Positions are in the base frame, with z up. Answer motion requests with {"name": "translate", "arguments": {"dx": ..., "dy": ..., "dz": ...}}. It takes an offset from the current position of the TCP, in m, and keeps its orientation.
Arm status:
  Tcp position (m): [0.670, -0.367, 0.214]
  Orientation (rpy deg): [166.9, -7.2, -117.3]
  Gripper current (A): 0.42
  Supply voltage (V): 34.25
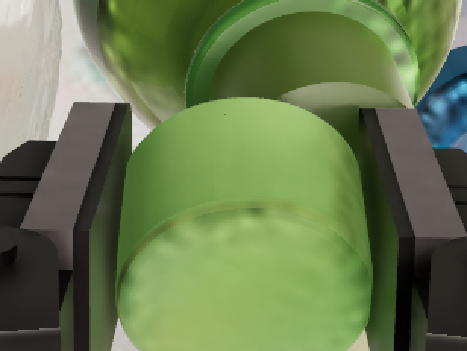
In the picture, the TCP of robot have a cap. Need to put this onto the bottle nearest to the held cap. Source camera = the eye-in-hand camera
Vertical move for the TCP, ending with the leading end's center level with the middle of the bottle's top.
{"name": "translate", "arguments": {"dx": 0.000, "dy": 0.000, "dz": -0.002}}

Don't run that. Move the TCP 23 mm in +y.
{"name": "translate", "arguments": {"dx": 0.000, "dy": 0.023, "dz": 0.000}}
